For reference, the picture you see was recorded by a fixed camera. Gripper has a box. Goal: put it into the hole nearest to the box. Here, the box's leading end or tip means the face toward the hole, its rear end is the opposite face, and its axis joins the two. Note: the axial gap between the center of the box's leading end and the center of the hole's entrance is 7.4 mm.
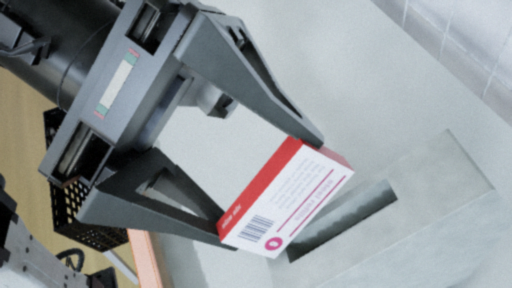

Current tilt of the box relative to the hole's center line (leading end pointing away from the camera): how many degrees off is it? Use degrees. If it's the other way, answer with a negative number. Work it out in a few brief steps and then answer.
If it were straight, the box would be seen about 40° from end-on
It's seen about 47° from end-on
Its rear end leans 47 - 40 = 7° away from the camera, so its leading end points toward the camera
=> -7

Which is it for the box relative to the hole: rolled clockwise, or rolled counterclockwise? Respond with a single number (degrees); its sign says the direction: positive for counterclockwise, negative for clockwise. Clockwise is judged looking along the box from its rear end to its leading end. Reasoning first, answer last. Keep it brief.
Across its leading end, its midline runs from (271, 250) to (349, 164)
Matched to the hole, that would run from (268, 241) to (354, 172)
So it's rolled about 10° counterclockwise
=> 10

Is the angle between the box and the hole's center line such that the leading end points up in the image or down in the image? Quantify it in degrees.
up, 6 deg

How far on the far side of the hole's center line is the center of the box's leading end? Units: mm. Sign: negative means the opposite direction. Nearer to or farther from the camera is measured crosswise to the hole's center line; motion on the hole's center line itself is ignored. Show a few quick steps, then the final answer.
Leading end at (308, 209), hole at (336, 222)
Gap along the axis ≈ 7.4 mm
Pushed straight in, it lands at (316, 213)
Its miss has a component of 21.5 px away from the camera
Scale that way ≈ 1.55 px/mm
Offset = 21.5 / 1.55 = 13.9 mm
=> 13.9
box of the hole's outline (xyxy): [283, 177, 398, 264]
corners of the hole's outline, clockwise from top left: (283, 241), (385, 177), (398, 199), (289, 264)
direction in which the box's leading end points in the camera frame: [0.76, 0.37, 0.53]
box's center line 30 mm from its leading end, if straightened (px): (273, 188)
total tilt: 9 deg
